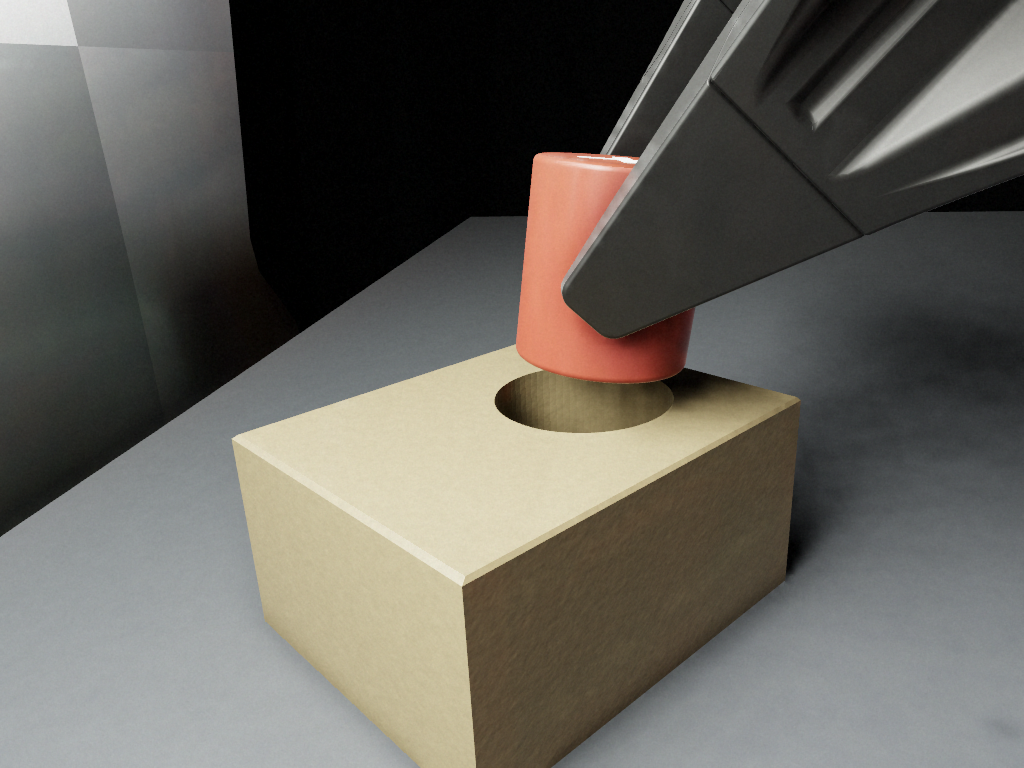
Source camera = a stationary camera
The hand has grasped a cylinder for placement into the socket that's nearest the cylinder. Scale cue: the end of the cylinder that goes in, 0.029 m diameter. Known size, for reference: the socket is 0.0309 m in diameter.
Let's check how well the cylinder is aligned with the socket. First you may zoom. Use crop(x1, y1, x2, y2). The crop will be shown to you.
crop(320, 90, 770, 540)
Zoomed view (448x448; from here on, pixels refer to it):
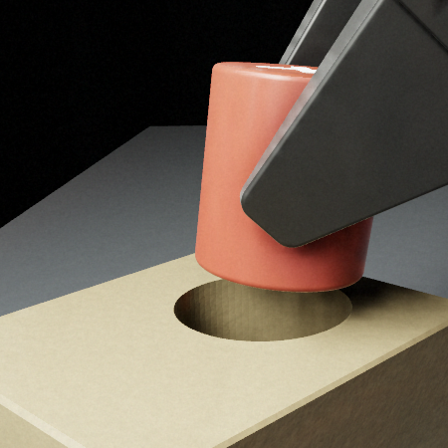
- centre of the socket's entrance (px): (262,304)
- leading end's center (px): (278,266)
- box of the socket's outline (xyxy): [173, 274, 352, 341]
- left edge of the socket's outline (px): (173,305)
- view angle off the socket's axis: 68°
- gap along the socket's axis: 7 mm
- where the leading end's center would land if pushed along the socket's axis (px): (278,306)
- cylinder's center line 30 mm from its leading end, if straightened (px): (277,84)
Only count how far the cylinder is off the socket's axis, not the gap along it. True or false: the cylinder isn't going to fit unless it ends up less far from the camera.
False
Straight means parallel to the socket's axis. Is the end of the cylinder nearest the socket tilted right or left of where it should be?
left
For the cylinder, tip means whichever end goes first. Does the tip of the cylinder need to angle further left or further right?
Further right
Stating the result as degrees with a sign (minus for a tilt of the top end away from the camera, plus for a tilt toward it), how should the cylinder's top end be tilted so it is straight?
+2°
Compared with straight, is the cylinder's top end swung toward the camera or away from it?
The top end is swung away from the camera.
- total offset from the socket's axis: 3 mm
